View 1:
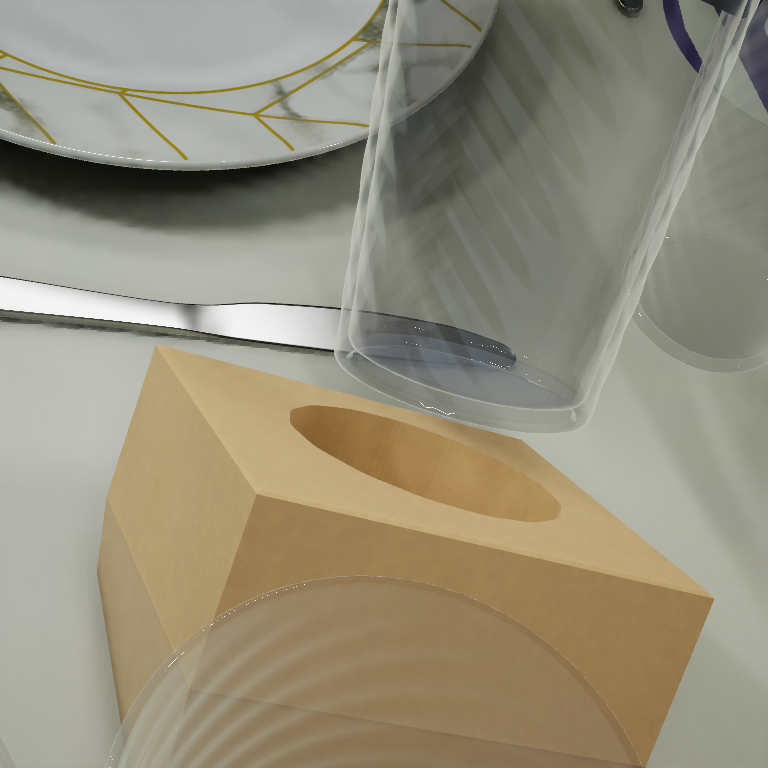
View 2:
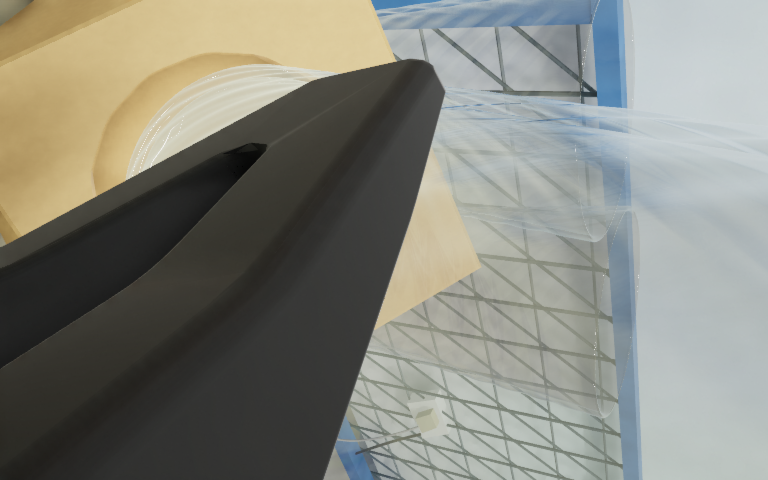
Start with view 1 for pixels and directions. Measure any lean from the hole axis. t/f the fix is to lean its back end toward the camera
false

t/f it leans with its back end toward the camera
true

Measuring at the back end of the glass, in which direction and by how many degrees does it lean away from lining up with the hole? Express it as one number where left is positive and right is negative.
+4.6°

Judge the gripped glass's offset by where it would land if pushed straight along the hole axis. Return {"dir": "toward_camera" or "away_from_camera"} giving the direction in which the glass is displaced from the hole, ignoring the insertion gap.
{"dir": "toward_camera"}

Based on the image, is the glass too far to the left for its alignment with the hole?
No

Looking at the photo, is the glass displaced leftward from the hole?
No

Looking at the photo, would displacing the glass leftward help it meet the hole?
Yes
